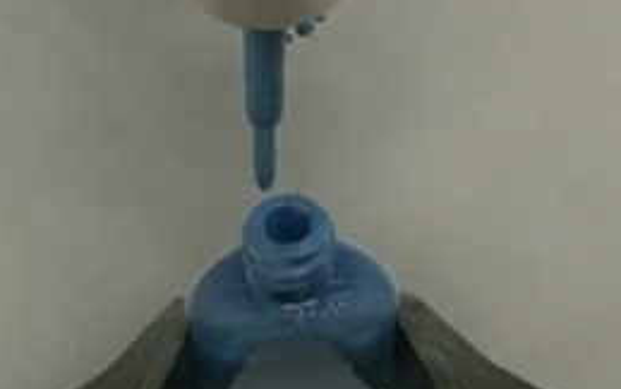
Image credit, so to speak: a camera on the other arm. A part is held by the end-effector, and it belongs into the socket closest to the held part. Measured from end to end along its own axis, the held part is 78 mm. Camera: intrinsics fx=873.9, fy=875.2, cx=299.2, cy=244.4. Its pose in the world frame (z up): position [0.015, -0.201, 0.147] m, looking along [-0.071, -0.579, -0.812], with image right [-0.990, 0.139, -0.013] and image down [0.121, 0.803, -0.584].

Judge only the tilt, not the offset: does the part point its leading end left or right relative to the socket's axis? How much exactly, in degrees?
left, 2°
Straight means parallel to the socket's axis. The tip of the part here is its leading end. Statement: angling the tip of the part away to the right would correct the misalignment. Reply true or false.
true
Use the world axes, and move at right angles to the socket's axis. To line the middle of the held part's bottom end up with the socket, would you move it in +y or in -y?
+y
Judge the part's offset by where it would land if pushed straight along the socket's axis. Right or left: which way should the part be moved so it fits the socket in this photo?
right
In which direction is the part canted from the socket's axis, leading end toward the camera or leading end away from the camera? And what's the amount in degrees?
away, 3°
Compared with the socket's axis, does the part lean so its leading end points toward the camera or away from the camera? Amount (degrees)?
away, 3°
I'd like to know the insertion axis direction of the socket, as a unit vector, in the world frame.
[0.00, 0.00, -1.00]
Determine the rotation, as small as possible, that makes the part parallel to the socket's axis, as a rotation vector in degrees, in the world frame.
[3, 2, 0]
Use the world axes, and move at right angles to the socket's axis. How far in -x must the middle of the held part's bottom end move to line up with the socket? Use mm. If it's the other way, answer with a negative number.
+2.6
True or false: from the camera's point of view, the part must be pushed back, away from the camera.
False
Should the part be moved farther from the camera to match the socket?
No
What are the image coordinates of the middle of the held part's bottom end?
(264, 186)
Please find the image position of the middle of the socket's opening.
(287, 224)
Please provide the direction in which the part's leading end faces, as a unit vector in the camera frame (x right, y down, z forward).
[-0.03, 0.54, 0.84]
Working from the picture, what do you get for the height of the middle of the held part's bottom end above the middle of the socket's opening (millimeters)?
5.9 mm
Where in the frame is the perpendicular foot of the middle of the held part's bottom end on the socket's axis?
(286, 196)
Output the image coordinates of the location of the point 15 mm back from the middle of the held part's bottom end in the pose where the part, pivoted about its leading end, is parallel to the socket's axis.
(258, 102)
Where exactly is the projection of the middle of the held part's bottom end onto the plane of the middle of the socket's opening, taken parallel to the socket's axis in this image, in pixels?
(266, 215)
